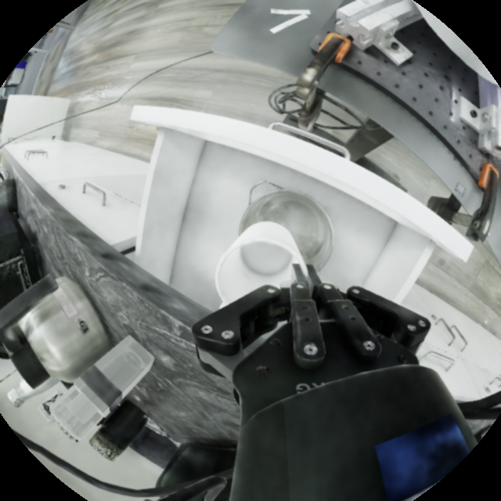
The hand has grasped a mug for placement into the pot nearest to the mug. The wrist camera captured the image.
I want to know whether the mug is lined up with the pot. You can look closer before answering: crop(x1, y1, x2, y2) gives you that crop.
crop(190, 130, 390, 330)
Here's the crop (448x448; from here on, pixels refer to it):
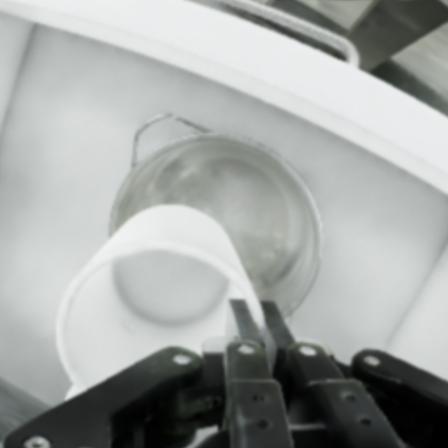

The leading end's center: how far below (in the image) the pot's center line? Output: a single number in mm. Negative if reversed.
6.8

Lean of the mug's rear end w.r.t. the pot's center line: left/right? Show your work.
Leading end at (171, 267)
50 mm back along its center line: (165, 306)
If it were straight, that would be at (143, 303)
The difference has a component of 21.9 px right
At about 2.42 px/mm, that's 21.9 / 2.42 = 9.0 mm
Its rear end leans asin(9.0 / 50) = 10° that way, so its leading end points left
Answer: Right

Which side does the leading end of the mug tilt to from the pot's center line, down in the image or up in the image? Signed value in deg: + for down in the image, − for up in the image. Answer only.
0

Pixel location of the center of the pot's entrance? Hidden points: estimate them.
(212, 243)

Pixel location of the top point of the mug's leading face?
(172, 204)

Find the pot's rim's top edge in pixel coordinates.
(216, 139)

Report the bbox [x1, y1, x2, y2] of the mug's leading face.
[108, 204, 235, 325]

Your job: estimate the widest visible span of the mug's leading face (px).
128

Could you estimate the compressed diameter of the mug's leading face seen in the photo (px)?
120

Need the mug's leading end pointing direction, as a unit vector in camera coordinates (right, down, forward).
[0.12, -0.32, 0.94]

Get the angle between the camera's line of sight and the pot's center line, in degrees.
16

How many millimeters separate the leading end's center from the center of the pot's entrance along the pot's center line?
Can't tell exactly from this far: about 16 to 42 mm. A closer look would settle it.

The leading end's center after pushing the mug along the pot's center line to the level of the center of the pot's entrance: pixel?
(183, 252)
